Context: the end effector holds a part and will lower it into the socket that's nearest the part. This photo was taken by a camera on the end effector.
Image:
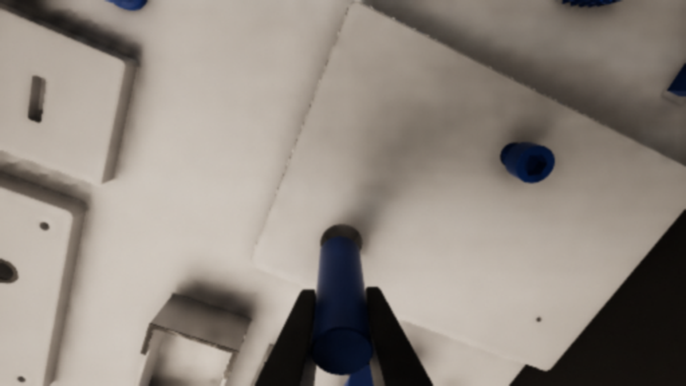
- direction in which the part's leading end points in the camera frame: [-0.02, -0.34, 0.94]

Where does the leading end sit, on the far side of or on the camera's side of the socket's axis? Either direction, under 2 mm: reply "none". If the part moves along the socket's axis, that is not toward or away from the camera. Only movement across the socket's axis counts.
far side
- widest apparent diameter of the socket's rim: 42 px
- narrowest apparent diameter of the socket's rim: 37 px
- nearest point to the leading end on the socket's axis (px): [341, 246]
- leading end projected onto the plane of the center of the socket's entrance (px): [339, 250]
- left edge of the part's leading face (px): [319, 254]
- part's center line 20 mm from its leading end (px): [340, 284]
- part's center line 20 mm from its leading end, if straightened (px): [340, 283]
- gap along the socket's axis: 2.7 mm

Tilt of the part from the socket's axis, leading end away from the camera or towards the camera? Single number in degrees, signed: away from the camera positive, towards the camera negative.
-1
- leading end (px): [339, 253]
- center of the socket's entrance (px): [341, 243]
